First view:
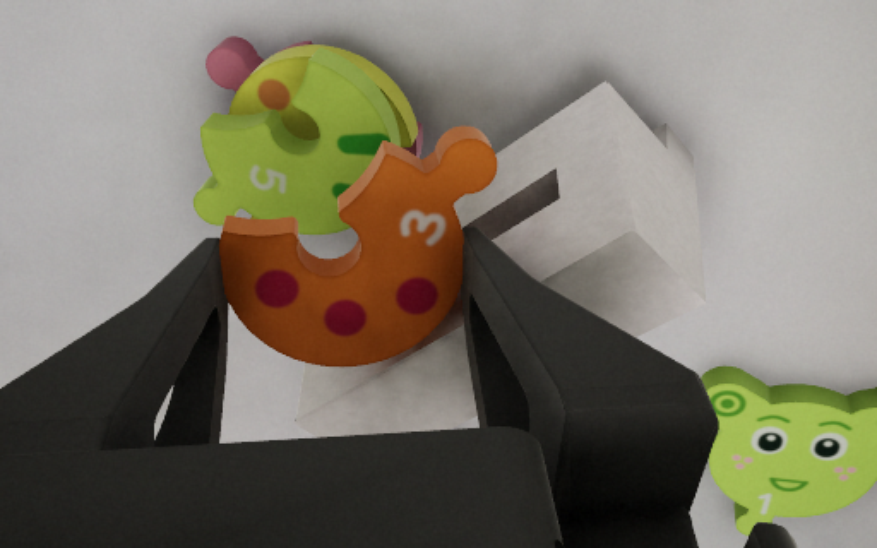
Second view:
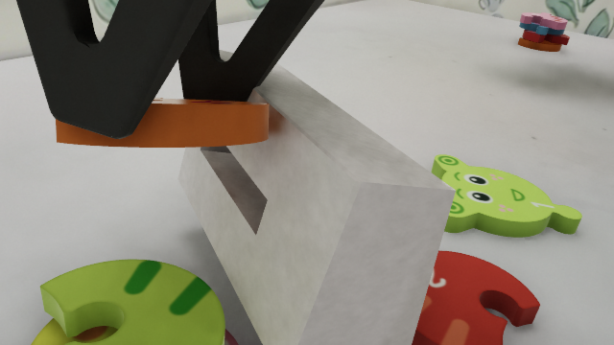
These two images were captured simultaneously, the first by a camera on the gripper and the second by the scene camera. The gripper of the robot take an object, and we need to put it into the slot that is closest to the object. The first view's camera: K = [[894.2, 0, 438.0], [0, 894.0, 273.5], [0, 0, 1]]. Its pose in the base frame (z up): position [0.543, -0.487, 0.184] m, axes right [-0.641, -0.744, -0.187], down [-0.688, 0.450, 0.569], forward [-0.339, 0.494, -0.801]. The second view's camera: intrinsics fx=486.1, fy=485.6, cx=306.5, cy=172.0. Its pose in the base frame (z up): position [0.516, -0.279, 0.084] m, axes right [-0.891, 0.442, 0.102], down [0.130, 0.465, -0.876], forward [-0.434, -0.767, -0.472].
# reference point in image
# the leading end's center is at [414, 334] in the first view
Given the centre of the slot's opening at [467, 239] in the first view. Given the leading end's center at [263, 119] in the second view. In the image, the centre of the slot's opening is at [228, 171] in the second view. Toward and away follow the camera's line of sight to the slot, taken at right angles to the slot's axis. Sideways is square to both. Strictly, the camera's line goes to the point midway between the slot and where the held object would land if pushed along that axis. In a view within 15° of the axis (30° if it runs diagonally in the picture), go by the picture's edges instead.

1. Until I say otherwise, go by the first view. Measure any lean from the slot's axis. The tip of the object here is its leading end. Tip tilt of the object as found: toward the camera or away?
As found, the tip is tilted 5° toward the camera.

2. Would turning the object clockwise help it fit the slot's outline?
Yes.

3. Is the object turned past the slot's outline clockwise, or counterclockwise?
counterclockwise

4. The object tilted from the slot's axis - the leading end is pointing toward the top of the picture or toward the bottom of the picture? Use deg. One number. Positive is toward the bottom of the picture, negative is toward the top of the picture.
+10

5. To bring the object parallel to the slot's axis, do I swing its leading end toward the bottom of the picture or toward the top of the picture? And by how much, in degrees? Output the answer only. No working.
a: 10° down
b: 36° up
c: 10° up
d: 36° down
c

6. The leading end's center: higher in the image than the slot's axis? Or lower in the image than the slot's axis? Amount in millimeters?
23.7 mm lower

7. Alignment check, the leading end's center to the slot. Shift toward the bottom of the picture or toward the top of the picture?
Up
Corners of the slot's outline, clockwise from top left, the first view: [388, 274], [556, 167], [559, 198], [385, 305]
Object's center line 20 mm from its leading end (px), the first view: [357, 270]
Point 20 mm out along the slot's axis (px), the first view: [406, 187]
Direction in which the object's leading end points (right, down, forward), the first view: [0.58, 0.69, 0.43]
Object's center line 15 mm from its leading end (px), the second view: [202, 118]
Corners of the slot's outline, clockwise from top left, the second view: [207, 121], [267, 200], [256, 235], [200, 150]
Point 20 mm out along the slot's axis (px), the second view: [158, 164]
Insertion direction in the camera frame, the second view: [0.84, 0.08, 0.53]
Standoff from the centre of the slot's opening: 1.3 mm
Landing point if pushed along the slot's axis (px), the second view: [268, 119]
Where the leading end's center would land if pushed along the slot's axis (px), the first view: [418, 337]
